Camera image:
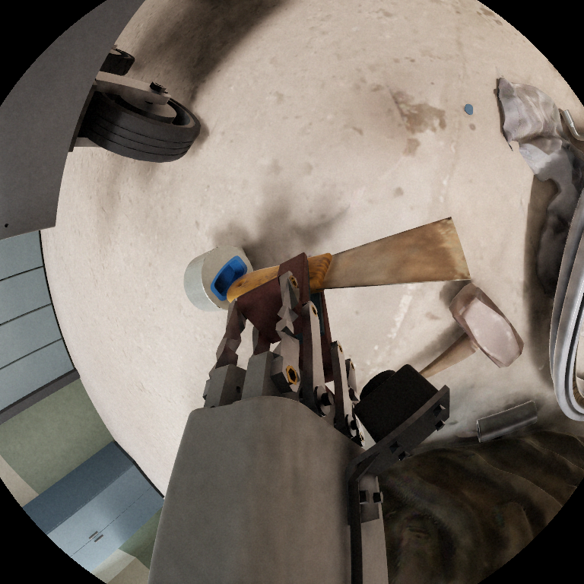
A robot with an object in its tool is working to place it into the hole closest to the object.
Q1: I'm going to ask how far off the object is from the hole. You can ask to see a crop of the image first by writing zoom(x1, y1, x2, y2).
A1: zoom(190, 200, 350, 360)
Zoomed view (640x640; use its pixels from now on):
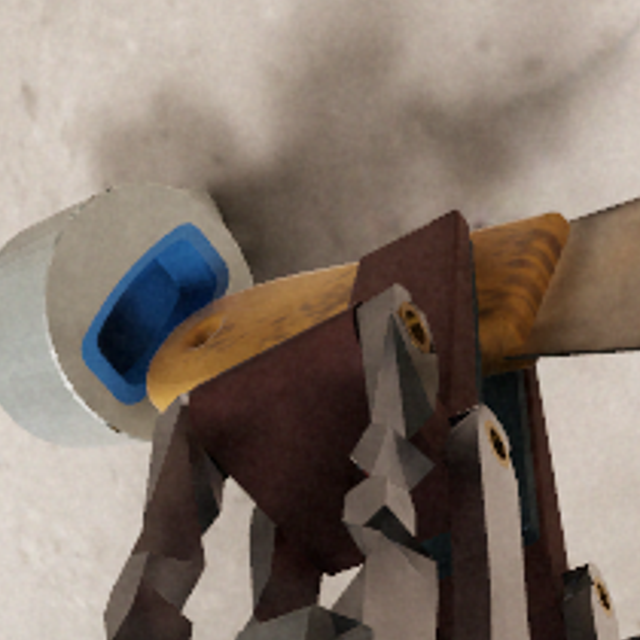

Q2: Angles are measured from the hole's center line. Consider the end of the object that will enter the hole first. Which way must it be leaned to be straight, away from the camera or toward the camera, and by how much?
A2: Away from the camera, 3°

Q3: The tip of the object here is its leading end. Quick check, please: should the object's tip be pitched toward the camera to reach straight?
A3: No

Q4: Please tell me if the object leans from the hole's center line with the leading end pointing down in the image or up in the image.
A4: Down

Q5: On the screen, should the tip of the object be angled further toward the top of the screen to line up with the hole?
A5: Yes
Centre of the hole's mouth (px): [159, 310]
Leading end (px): [179, 369]
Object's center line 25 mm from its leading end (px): [250, 353]
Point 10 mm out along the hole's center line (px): [184, 304]
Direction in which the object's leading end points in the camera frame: [-0.78, 0.15, 0.61]
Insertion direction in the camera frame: [-0.76, 0.10, 0.65]
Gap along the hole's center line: 6.9 mm
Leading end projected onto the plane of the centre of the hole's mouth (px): [162, 372]
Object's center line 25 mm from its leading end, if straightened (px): [247, 358]
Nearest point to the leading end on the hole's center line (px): [176, 306]
